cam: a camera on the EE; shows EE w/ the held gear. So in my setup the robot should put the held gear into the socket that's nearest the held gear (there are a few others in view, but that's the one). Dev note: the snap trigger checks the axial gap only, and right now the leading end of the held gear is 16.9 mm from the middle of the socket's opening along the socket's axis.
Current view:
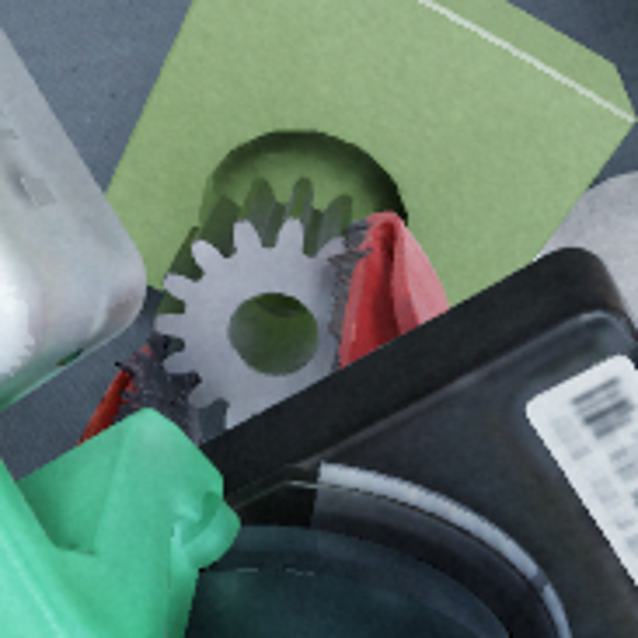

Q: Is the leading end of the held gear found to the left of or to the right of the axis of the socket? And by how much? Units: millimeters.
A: left, 0.3 mm
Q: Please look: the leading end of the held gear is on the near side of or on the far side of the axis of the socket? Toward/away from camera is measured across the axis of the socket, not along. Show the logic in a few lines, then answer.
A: Leading end at (287, 280), socket at (302, 225)
Gap along the axis ≈ 16.9 mm
Pushed straight in, it lands at (298, 236)
Its miss has a component of 12.2 px to the far side
Scale that way ≈ 4.12 px/mm
Offset = 12.2 / 4.12 = 3.0 mm
Answer: far side
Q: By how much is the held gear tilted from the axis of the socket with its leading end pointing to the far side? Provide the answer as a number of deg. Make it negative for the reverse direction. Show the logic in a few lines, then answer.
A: If it were straight, the held gear would be seen about 34° from end-on
It's seen about 22° from end-on
Its tail end leans 34 - 22 = 12° to the near side, so its leading end points to the far side
Answer: 12
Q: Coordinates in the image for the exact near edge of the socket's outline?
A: (325, 132)
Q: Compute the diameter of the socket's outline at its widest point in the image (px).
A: 209 px
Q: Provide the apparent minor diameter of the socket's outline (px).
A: 180 px
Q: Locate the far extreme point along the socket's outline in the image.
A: (281, 309)
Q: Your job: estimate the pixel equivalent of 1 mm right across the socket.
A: 4.8
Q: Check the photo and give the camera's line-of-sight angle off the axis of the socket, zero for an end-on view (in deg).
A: 31 degrees
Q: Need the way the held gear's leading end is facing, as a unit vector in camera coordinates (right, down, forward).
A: [0.15, -0.39, 0.91]
